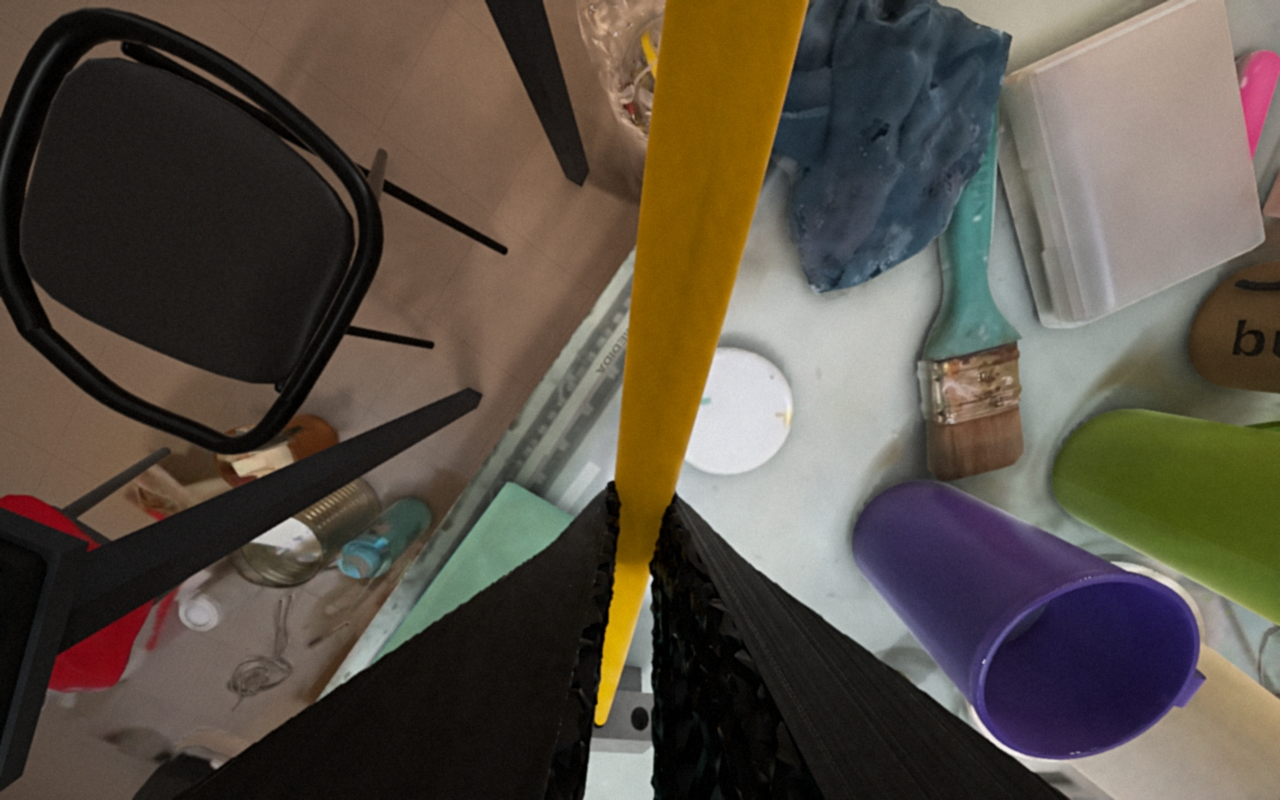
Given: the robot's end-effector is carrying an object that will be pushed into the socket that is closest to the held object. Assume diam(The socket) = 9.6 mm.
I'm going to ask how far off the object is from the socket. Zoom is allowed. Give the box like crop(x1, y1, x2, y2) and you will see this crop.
crop(540, 680, 640, 780)
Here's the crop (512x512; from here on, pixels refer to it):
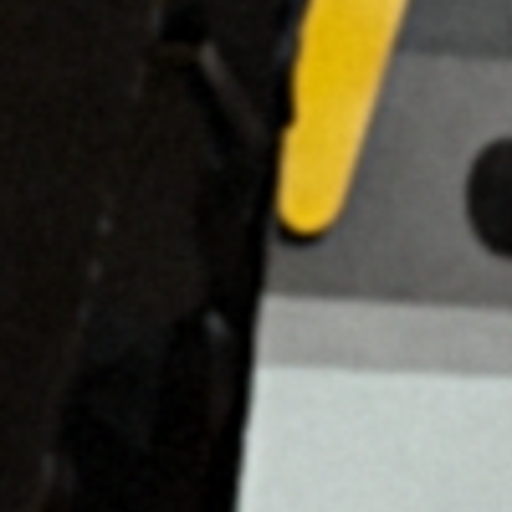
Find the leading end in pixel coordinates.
[310, 187]
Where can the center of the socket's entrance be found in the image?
[298, 183]
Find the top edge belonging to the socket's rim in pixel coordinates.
[302, 122]
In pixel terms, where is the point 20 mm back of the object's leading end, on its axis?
[322, 122]
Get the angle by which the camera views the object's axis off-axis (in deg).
13
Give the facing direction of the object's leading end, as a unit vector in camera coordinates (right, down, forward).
[-0.12, 0.78, 0.61]
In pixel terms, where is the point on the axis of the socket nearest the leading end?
[316, 152]
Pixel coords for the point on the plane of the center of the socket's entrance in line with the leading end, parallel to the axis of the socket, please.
[292, 217]
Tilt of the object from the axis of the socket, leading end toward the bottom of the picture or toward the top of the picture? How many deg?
2 degrees down
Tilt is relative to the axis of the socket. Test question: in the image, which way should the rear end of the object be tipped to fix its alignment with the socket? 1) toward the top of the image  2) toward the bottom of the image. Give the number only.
2
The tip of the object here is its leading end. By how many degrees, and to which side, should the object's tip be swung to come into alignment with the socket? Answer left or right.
5 degrees, left
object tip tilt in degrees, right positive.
5
